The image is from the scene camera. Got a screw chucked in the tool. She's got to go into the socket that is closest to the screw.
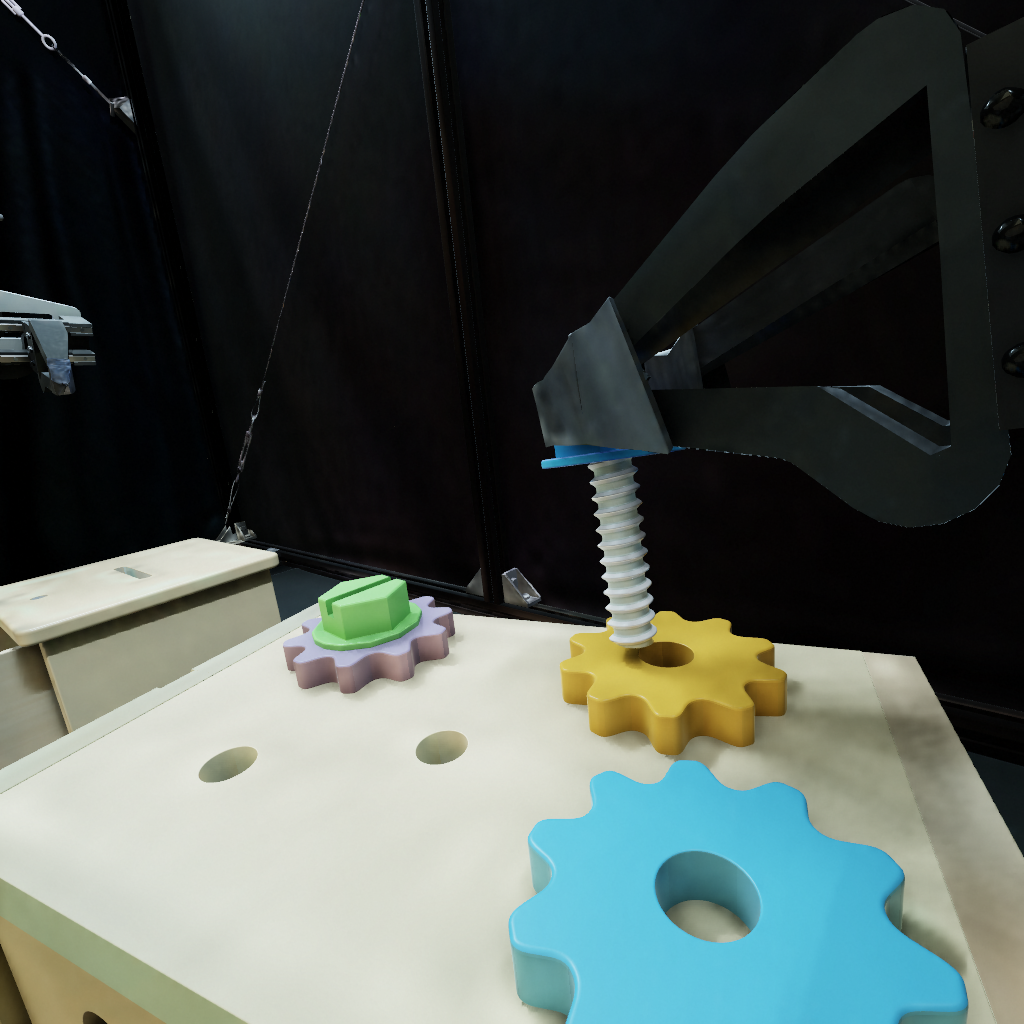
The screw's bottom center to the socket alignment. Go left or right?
right
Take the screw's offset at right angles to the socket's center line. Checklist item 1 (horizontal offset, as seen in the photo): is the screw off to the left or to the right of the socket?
Left
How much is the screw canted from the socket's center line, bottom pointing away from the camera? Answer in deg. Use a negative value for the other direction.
-7
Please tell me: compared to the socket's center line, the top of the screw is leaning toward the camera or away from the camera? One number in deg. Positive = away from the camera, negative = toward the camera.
7
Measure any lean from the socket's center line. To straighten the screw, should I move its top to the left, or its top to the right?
Top to the right
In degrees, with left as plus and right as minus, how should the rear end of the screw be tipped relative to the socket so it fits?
-4°
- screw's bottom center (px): x=631, y=642
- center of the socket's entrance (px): x=665, y=653
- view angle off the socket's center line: 62°
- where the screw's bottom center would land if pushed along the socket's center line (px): x=632, y=655
